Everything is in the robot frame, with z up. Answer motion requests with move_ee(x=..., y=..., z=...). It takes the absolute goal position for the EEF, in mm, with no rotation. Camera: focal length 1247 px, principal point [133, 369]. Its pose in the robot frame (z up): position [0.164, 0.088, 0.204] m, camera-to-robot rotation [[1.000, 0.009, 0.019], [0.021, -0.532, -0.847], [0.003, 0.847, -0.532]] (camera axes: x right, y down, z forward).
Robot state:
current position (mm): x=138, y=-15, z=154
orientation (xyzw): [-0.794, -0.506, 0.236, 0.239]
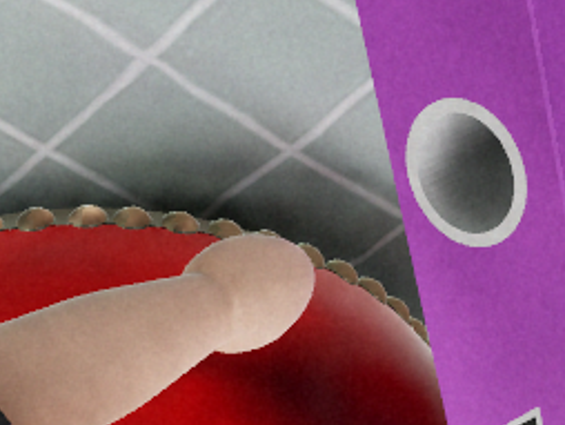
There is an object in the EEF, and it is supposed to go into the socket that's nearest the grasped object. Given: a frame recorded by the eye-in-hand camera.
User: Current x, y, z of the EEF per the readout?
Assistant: x=138, y=-15, z=154

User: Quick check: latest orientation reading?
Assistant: [-0.794, -0.506, 0.236, 0.239]

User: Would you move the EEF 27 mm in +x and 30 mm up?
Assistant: move_ee(x=165, y=-15, z=184)

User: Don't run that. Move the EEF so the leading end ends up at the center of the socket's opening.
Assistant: move_ee(x=164, y=-20, z=133)
